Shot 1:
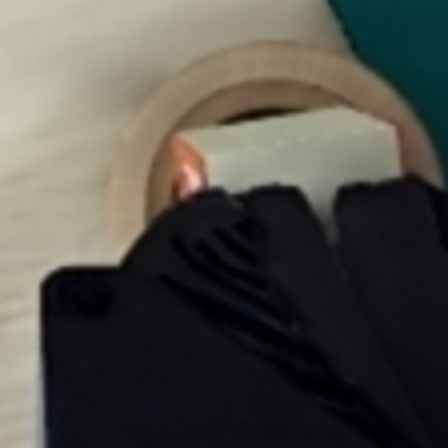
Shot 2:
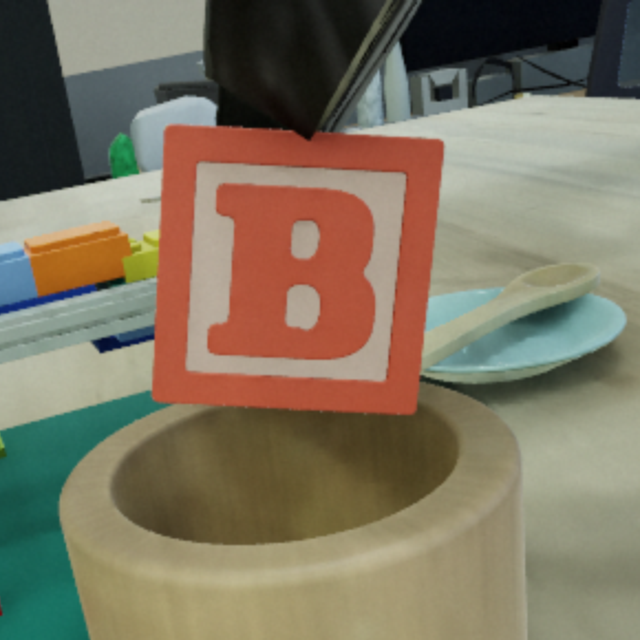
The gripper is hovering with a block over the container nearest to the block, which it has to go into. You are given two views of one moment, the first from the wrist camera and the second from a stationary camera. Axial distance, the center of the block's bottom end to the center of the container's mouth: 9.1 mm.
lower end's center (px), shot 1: (271, 204)
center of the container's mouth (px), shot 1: (272, 205)
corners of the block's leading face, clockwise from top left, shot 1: (171, 133), (348, 105), (371, 274), (195, 302)
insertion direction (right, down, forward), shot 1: [0.21, 0.11, 0.97]
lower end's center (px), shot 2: (269, 388)
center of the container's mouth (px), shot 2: (279, 453)
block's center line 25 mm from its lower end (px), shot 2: (285, 180)
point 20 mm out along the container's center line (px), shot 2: (257, 304)
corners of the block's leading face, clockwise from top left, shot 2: (156, 366), (360, 377), (416, 415), (151, 402)
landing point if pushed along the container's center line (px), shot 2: (279, 454)
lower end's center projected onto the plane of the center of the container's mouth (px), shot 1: (272, 205)

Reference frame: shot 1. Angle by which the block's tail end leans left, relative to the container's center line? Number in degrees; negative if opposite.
-12.4

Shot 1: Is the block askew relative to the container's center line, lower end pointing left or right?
left

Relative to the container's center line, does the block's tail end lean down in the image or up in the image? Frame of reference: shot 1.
down

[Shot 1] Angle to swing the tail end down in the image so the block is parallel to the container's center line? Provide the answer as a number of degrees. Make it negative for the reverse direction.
-11.4

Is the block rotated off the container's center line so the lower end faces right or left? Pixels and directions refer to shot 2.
left

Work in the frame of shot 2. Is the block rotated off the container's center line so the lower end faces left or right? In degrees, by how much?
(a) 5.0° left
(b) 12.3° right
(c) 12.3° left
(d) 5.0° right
c
